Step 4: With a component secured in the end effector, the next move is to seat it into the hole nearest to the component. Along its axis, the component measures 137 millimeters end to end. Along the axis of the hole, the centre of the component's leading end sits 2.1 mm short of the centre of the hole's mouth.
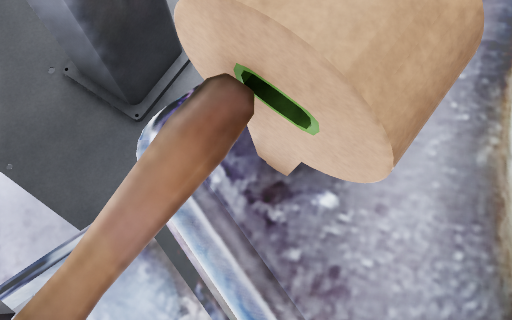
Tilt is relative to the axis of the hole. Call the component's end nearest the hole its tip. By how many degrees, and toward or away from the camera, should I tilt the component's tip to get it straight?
2 degrees, toward the camera.

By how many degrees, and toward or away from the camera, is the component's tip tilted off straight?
2 degrees, away from the camera.

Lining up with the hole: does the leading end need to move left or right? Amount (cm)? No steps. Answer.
Right, 1.12 cm

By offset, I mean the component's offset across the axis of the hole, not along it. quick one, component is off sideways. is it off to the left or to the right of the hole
to the left

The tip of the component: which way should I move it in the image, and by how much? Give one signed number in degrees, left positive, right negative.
-2°

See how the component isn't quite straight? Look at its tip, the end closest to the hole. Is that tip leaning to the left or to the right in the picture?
Left

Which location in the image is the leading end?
(241, 82)

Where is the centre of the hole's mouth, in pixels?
(275, 100)

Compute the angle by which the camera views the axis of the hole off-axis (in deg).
70°

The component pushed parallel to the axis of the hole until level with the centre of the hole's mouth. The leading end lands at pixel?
(245, 76)

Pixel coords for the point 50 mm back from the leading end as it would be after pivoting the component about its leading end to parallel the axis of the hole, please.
(127, 215)
